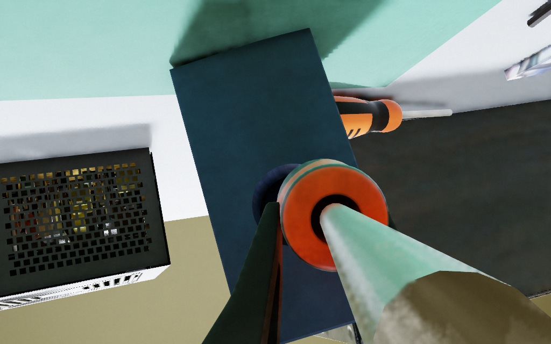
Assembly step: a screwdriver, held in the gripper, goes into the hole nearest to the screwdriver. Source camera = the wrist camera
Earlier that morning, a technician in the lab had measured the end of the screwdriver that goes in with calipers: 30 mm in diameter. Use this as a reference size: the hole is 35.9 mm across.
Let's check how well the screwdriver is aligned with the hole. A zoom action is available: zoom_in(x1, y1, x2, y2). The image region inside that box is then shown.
zoom_in(200, 70, 470, 340)
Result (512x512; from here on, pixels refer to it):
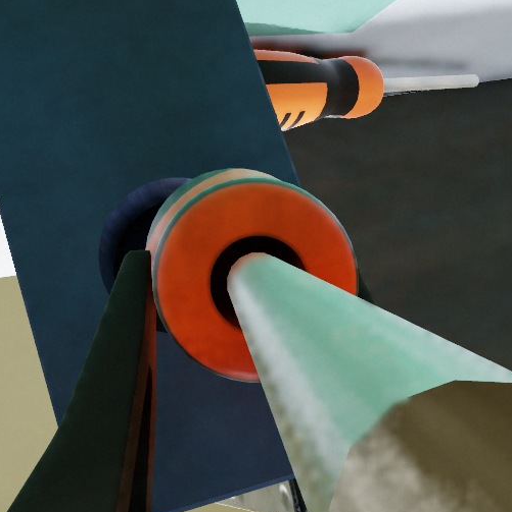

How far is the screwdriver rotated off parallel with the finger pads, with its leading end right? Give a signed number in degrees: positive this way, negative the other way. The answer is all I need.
0

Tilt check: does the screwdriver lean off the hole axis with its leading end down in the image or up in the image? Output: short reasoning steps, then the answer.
Leading end at (226, 248)
50 mm back along its center line: (233, 256)
If it were straight, that would be at (226, 210)
The difference has a component of 46.2 px down in the image
At about 5.79 px/mm, that's 46.2 / 5.79 = 8.0 mm
Its rear end leans asin(8.0 / 50) = 9° that way, so its leading end points up in the image
So: Up

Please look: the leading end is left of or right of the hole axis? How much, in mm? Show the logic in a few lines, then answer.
Leading end at (226, 248), hole at (176, 254)
Gap along the axis ≈ 2.4 mm
Pushed straight in, it lands at (226, 249)
Its miss has a component of 50.0 px right
Scale that way ≈ 4.4 px/mm
Offset = 50.0 / 4.4 = 11.4 mm
So: 11.4 mm right

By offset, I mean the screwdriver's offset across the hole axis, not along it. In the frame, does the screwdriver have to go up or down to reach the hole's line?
It has to go down in the frame.

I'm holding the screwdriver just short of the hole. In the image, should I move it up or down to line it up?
down

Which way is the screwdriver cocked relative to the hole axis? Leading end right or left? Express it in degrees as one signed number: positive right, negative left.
-1

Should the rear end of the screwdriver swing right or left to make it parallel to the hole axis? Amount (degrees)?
1° left

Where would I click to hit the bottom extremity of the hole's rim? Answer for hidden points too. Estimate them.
(177, 333)

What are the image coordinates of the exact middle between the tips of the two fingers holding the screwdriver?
(235, 268)

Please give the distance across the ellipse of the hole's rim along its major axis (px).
158

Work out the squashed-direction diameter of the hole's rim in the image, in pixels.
155

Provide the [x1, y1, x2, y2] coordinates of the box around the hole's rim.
[99, 178, 255, 332]

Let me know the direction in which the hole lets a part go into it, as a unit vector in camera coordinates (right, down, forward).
[0.09, 0.19, 0.98]
